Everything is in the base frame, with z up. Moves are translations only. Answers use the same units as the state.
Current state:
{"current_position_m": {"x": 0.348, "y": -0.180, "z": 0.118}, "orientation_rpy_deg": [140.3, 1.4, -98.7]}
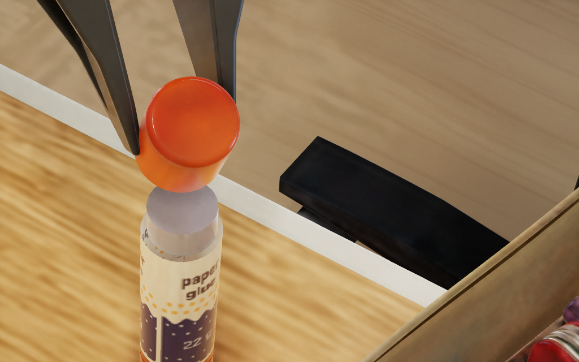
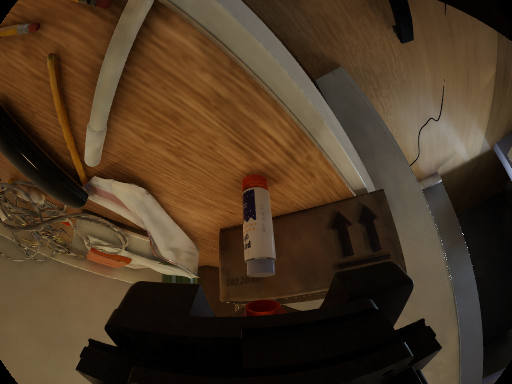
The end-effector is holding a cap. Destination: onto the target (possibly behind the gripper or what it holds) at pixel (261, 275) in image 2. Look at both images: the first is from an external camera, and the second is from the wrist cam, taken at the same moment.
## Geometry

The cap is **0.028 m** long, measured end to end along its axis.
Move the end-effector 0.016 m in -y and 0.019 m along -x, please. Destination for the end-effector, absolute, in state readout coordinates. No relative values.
{"x": 0.329, "y": -0.196, "z": 0.118}
